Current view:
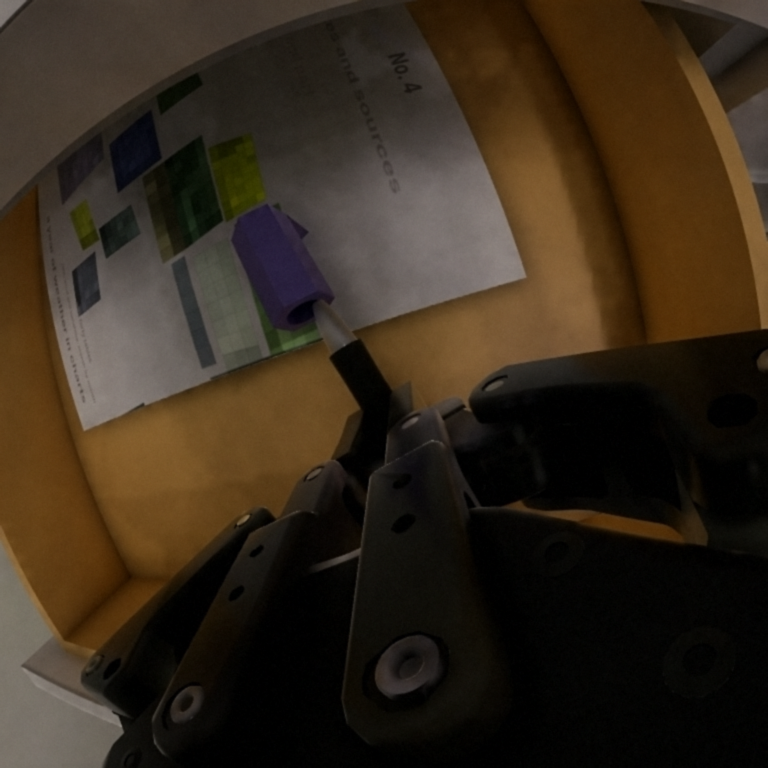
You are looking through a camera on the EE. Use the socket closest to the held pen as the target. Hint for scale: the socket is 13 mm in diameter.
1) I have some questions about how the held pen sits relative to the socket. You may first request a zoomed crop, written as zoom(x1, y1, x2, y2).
zoom(210, 230, 440, 460)
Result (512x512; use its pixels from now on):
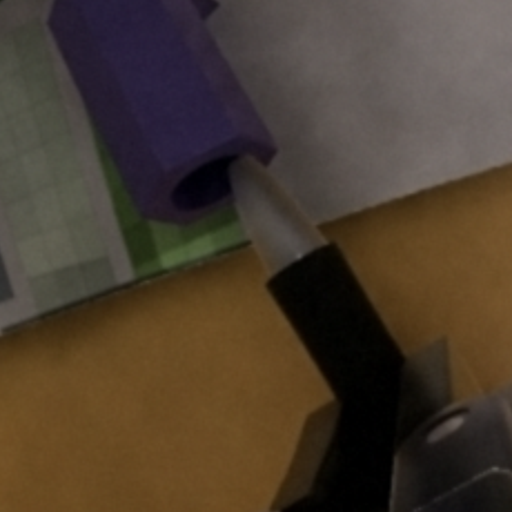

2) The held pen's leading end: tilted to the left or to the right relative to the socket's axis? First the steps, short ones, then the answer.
Leading end at (238, 160)
30 mm back along its center line: (349, 343)
If it were straight, that would be at (342, 341)
The difference has a component of 7.0 px to the right
At about 7.46 px/mm, that's 7.0 / 7.46 = 0.9 mm
Its tail end leans asin(0.9 / 30) = 2° that way, so its leading end points to the left
So: Left

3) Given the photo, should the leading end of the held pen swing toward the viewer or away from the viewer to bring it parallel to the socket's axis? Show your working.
If it were straight, the held pen would be seen about 64° from end-on
It's seen about 77° from end-on
Its tail end leans 77 - 64 = 13° away from the viewer, so its leading end points toward the viewer
So: Away

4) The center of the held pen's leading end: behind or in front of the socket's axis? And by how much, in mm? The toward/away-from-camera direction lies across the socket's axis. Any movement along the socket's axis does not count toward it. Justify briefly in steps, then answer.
Leading end at (238, 160), socket at (210, 183)
Gap along the axis ≈ 1.3 mm
Pushed straight in, it lands at (234, 153)
Its miss has a component of 15.0 px toward the viewer
Scale that way ≈ 3.09 px/mm
Offset = 15.0 / 3.09 = 4.9 mm
So: In front, 4.9 mm

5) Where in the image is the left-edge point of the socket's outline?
(171, 206)

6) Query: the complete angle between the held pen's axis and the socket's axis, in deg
14 deg
